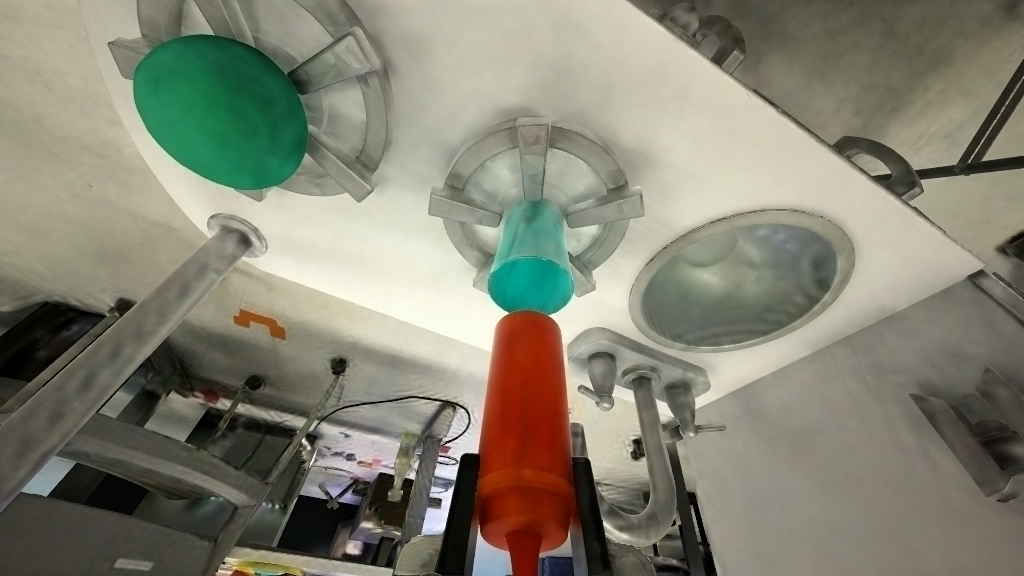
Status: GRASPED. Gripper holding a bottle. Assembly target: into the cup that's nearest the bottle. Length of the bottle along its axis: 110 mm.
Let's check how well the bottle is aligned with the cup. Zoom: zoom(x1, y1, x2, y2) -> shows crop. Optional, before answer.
zoom(290, 66, 800, 576)
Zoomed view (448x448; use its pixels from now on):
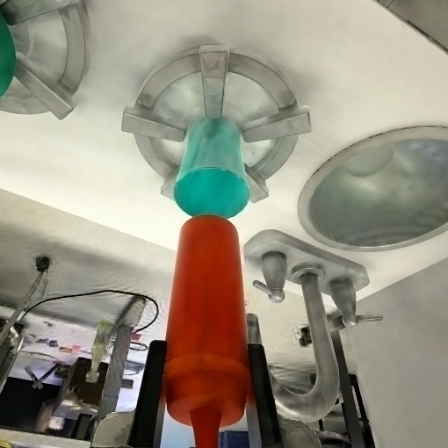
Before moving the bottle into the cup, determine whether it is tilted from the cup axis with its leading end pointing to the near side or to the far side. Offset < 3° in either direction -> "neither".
far side
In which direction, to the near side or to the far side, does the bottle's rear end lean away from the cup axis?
near side
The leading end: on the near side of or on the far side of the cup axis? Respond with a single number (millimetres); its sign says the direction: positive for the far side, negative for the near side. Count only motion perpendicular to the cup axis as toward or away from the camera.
6.0
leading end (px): [208, 235]
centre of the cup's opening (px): [211, 196]
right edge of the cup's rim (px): [247, 198]
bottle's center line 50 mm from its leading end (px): [204, 311]
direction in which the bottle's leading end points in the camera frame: [0.08, -0.61, 0.79]
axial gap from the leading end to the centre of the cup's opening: 26.2 mm
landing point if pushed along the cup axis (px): [210, 203]
